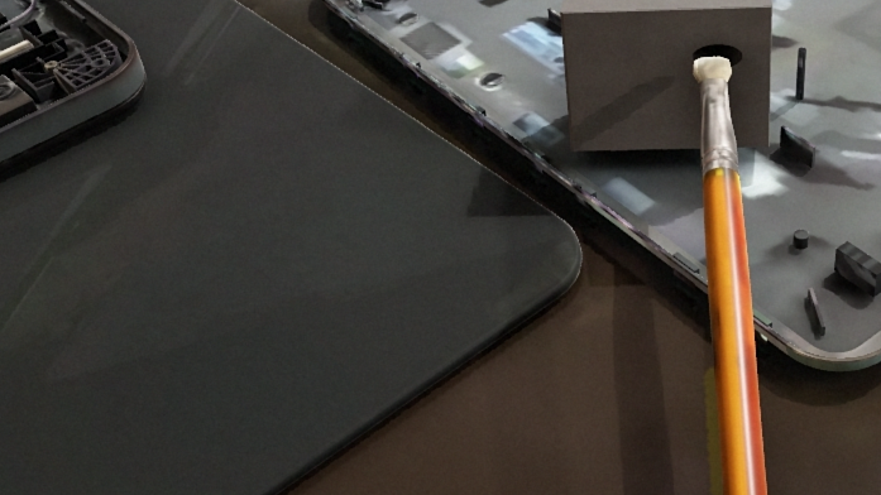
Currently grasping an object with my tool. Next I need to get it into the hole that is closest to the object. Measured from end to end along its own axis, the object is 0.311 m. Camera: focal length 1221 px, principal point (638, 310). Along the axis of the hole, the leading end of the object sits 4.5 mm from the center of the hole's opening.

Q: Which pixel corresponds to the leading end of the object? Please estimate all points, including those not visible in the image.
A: (711, 57)
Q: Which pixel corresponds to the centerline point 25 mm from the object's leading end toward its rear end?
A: (716, 124)
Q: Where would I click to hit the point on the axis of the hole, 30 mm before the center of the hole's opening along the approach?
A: (720, 104)
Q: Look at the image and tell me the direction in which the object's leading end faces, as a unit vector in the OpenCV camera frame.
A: [-0.01, -0.78, 0.63]
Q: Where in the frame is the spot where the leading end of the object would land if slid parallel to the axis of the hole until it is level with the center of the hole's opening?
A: (710, 50)
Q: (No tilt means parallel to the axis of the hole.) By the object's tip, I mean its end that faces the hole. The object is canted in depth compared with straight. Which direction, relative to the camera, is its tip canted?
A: Toward the camera
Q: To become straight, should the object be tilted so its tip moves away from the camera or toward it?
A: It should be tilted so its tip moves away from the camera.
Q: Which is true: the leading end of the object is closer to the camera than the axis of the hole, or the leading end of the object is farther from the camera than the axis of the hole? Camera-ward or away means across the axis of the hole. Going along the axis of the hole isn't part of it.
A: closer
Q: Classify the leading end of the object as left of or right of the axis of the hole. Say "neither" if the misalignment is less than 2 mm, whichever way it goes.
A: neither
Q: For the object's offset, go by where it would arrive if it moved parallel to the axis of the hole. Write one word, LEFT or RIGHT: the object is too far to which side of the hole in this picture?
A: LEFT
